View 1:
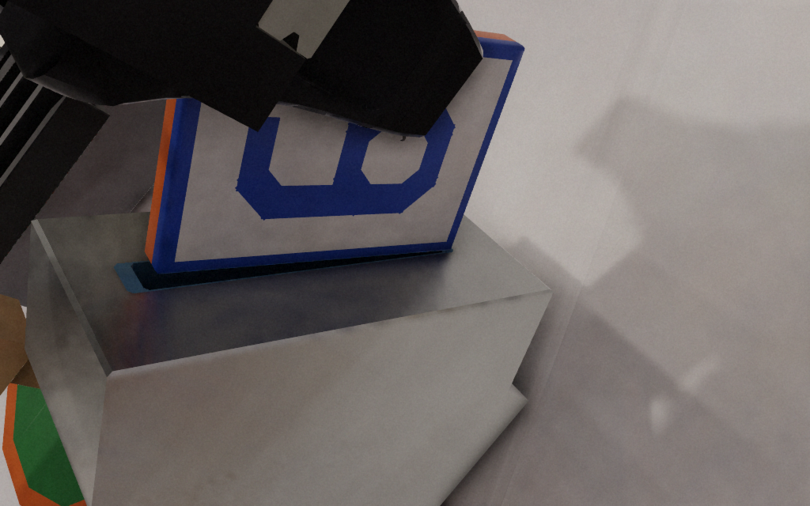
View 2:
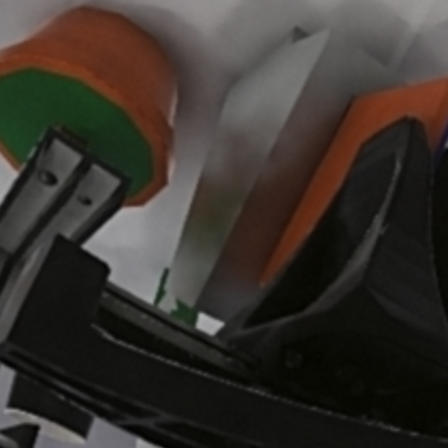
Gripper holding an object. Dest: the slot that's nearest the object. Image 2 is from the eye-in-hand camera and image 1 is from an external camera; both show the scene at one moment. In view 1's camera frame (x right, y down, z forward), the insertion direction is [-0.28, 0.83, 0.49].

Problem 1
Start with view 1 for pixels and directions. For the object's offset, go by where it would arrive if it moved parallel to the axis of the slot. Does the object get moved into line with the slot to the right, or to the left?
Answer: left

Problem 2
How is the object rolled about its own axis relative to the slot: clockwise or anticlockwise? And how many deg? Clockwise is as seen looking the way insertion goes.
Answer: clockwise, 2°

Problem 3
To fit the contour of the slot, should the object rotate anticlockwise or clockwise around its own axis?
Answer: anticlockwise

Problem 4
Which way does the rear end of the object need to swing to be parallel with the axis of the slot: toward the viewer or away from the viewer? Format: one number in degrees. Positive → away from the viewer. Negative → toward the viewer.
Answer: -1

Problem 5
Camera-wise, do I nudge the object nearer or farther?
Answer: nearer

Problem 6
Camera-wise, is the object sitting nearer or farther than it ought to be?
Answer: farther
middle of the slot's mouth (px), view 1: [305, 257]
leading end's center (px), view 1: [314, 252]
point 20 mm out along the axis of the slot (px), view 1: [326, 173]
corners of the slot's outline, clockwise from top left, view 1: [129, 263], [423, 232], [444, 252], [145, 290]
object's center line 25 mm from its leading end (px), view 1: [343, 146]
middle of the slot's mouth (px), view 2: [315, 201]
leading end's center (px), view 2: [317, 192]
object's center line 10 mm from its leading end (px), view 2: [333, 192]
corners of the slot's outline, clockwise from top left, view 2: [349, 101], [368, 114], [280, 305], [257, 294]
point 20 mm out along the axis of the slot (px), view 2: [348, 203]
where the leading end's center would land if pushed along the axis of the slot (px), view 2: [317, 192]
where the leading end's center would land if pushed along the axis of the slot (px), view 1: [314, 253]

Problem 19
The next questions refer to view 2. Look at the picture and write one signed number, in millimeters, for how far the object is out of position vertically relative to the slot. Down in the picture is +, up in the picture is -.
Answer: -3 mm
